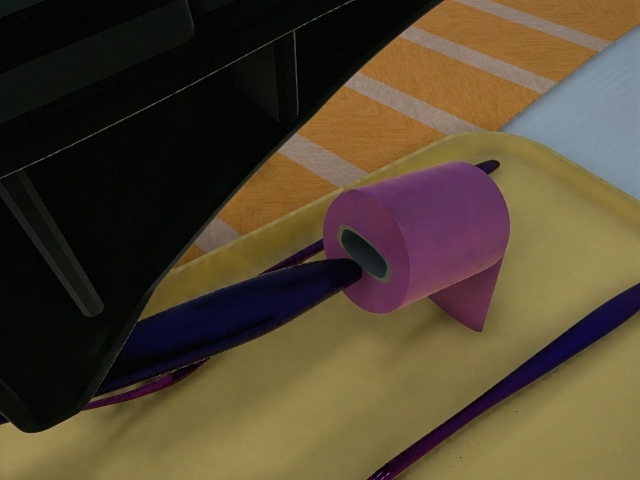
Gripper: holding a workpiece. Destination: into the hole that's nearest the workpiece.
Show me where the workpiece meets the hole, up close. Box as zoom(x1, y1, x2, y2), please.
zoom(160, 160, 450, 450)
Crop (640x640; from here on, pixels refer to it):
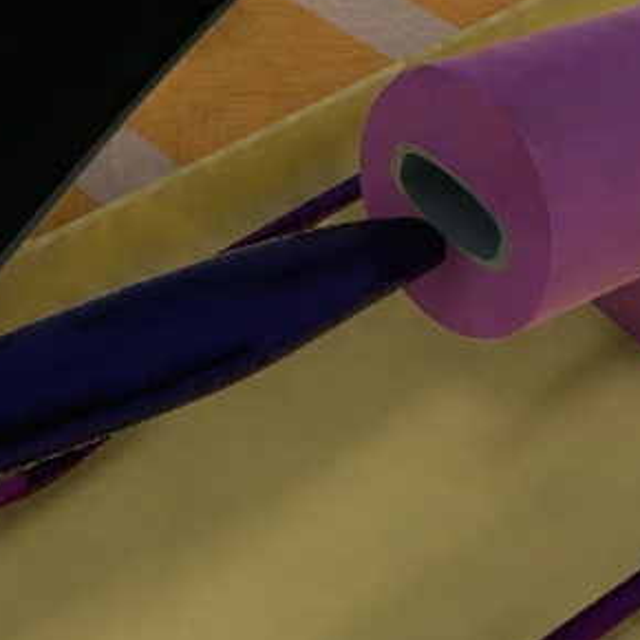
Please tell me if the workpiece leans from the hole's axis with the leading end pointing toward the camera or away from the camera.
toward
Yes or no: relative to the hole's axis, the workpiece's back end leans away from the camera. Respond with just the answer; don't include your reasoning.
yes
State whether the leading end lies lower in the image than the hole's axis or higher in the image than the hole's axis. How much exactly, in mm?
lower, 3 mm
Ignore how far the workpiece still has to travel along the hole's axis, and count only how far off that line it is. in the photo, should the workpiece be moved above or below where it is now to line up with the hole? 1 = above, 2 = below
1
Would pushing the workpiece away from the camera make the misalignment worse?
Yes
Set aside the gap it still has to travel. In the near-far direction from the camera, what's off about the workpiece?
It's too far from the camera.
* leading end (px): x=439, y=235
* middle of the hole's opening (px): x=448, y=205
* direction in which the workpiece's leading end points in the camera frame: [0.80, -0.27, 0.54]
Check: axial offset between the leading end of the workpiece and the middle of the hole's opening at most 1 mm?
yes
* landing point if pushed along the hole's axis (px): x=441, y=234
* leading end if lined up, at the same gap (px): x=447, y=206
